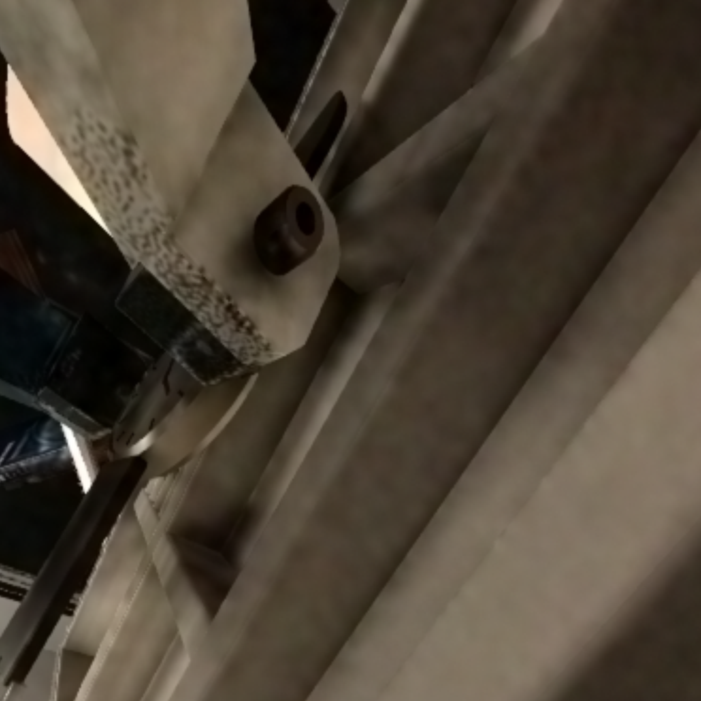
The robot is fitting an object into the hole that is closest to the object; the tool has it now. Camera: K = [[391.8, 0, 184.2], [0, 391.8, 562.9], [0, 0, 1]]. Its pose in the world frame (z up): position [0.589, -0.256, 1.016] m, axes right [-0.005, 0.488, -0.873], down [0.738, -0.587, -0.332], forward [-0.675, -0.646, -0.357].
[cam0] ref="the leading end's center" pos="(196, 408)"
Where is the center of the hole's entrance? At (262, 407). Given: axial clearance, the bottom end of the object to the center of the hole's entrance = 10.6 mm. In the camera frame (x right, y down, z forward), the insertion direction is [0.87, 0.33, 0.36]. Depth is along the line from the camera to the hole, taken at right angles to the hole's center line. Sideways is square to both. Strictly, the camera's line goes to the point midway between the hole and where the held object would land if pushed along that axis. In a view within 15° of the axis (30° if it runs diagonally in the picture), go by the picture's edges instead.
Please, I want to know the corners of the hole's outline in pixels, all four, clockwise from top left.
(301, 246), (494, 116), (210, 622), (164, 531)
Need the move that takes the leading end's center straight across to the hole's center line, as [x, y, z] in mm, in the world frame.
[-0.1, 6.1, 0.0]
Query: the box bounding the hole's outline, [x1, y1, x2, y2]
[164, 116, 494, 622]
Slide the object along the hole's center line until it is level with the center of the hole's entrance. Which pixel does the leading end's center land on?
(243, 434)
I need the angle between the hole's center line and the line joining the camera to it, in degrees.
69 degrees
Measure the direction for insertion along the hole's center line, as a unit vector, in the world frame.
[0.00, 0.00, -1.00]
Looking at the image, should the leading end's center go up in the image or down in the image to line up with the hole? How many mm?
up, 6 mm
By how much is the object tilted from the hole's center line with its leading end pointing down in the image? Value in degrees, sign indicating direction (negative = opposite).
14
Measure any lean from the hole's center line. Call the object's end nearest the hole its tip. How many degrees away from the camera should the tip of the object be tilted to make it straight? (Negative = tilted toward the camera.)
-5°
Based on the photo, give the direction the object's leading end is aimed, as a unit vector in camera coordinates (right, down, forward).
[0.72, 0.47, 0.51]
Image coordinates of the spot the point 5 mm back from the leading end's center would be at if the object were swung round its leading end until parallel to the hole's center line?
(172, 395)
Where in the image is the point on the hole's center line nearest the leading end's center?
(213, 378)
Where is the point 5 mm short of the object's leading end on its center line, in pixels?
(176, 389)
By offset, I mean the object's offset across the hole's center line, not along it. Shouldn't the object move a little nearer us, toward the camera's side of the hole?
Yes
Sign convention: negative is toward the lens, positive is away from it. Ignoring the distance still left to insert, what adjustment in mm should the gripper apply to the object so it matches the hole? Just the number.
-2
